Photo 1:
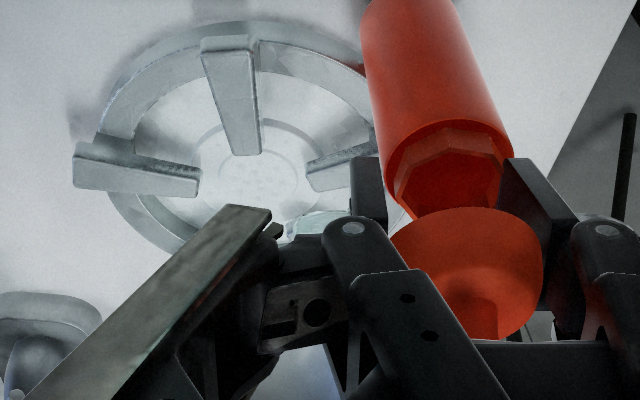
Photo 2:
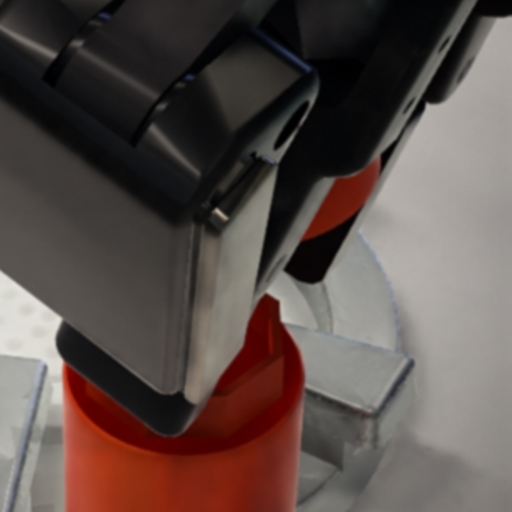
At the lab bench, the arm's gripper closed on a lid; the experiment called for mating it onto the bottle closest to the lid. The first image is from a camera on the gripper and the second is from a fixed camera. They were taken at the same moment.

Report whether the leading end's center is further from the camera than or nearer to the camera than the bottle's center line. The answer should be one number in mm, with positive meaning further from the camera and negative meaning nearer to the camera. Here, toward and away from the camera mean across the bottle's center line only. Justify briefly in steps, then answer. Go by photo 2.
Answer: Photo 2: leading end at (244, 161), bottle at (183, 328)
Photo 1: leading end at (456, 263), bottle at (452, 190)
Let g be the gap along the axis, d the offset away from photo 2's camera, and s the offset to the right in photo 2
s ≈ 8.3 mm
In photo 2 it looks 22.0 mm out along the axis: 0.74 g + 0.67 d - 0.01 s = 22.0
In photo 1 it looks -2.1 mm across the axis (right is positive): -0.96 d - 0.27 s = -2.1
Solving: g = 30.0 mm, d = -0.1 mm
So: -0.1
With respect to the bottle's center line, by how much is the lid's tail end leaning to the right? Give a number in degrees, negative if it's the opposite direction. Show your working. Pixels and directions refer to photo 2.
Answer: Leading end at (244, 161)
10 mm back along its center line: (245, 101)
If it were straight, that would be at (245, 100)
The difference has a component of 0.2 px to the right
At about 7.78 px/mm, that's 0.2 / 7.78 = 0.0 mm
Its tail end leans asin(0.0 / 10) = 0° that way
So: 0
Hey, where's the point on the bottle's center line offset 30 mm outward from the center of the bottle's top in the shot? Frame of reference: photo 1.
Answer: (470, 283)
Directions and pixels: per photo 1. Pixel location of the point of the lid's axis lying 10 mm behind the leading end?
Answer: (464, 300)
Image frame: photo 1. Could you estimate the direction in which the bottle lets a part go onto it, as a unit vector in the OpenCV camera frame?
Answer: [0.00, -0.71, 0.71]
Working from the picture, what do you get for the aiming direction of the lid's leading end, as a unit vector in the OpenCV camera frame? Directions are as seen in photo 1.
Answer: [-0.01, -0.70, 0.71]
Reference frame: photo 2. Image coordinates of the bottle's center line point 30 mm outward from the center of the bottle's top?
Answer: (181, 160)
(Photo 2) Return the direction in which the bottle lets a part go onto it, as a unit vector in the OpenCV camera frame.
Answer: [0.06, 0.76, 0.65]
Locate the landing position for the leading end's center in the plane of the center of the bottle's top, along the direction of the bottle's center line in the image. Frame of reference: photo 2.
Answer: (242, 330)
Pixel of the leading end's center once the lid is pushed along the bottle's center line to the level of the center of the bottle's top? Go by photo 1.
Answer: (439, 170)
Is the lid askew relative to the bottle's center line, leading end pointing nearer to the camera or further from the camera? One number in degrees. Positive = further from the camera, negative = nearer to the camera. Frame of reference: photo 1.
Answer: 0
